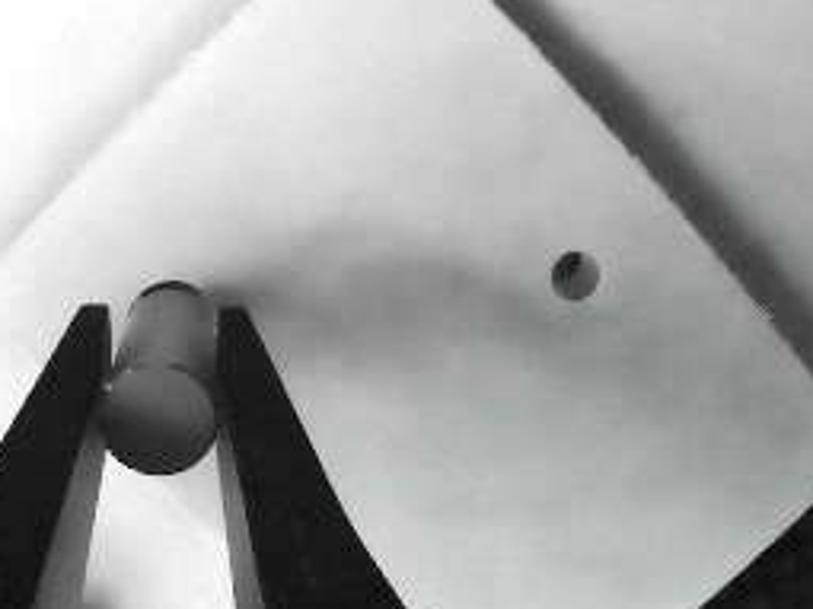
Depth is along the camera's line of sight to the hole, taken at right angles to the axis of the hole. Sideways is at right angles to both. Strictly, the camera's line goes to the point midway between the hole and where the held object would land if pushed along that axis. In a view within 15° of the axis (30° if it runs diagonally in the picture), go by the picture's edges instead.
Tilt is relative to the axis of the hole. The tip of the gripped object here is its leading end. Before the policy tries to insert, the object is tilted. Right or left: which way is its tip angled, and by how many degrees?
Left, 4 degrees
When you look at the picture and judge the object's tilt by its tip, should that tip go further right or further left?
The tip should go further right.
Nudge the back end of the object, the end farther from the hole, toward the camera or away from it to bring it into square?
Away from it
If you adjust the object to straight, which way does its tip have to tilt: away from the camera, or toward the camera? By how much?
Toward the camera, 4 degrees
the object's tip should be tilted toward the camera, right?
yes
